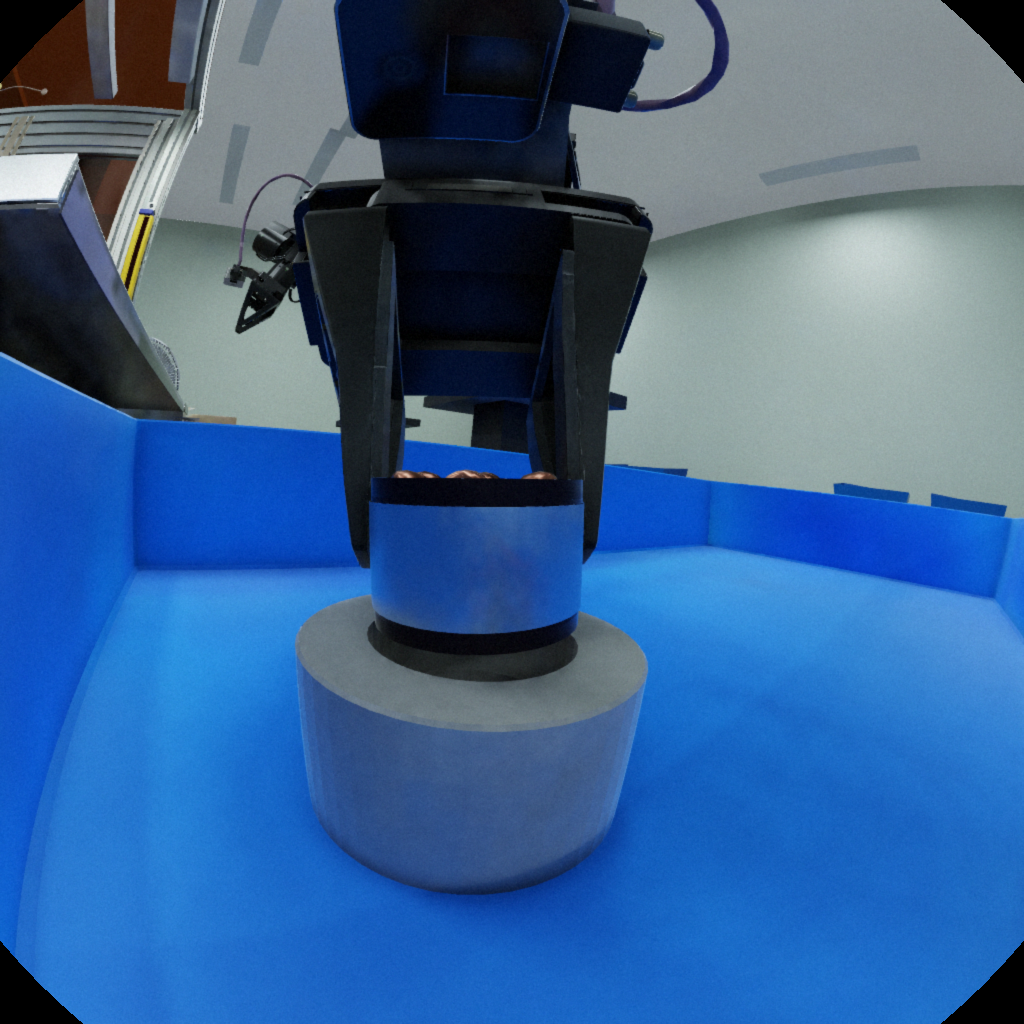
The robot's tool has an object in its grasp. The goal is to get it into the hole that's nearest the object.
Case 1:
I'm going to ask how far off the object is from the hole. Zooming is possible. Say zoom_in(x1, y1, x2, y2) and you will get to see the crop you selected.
zoom_in(270, 420, 650, 800)
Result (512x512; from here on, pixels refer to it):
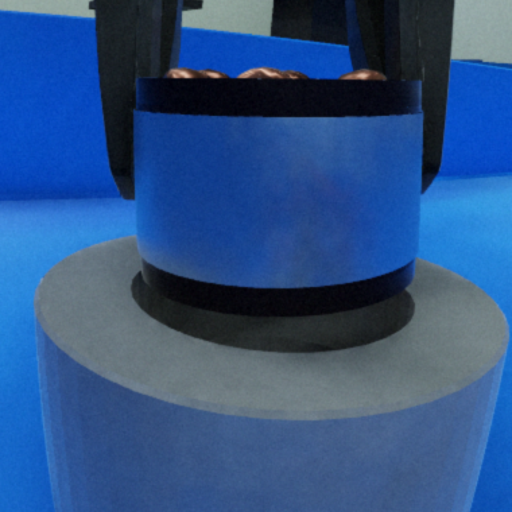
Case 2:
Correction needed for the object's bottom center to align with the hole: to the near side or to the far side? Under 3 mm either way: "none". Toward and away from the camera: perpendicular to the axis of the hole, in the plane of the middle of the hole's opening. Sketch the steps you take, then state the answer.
Bottom at [278, 266], hole at [273, 289]
Gap along the axis ≈ 3.2 mm
Pushed straight in, it lands at [276, 289]
Its miss has a component of 0.4 px to the far side
Scale that way ≈ 2.67 px/mm
Offset = 0.4 / 2.67 = 0.1 mm
=> none
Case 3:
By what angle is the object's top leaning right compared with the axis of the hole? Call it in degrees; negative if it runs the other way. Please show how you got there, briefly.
Bottom at [278, 266]
20 mm back along its center line: [278, 110]
If it were straight, that would be at [290, 111]
The difference has a component of 12.1 px left
At about 8.09 px/mm, that's 12.1 / 8.09 = 1.5 mm
Its top leans asin(1.5 / 20) = 4° that way, so its bottom points right
=> -4
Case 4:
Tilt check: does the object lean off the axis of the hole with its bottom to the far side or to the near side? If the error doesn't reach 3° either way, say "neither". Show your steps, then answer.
If it were straight, the object would be seen about 72° from end-on
It's seen about 73° from end-on
Its top leans 73 - 72 = 1° to the far side, so its bottom points to the near side
=> neither
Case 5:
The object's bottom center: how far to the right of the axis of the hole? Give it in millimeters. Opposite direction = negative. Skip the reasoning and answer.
0.4
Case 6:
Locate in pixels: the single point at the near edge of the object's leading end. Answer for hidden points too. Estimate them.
[274, 317]
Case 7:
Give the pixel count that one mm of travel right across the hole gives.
7.7
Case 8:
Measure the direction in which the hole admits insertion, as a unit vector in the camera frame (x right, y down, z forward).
[-0.09, 0.99, 0.08]
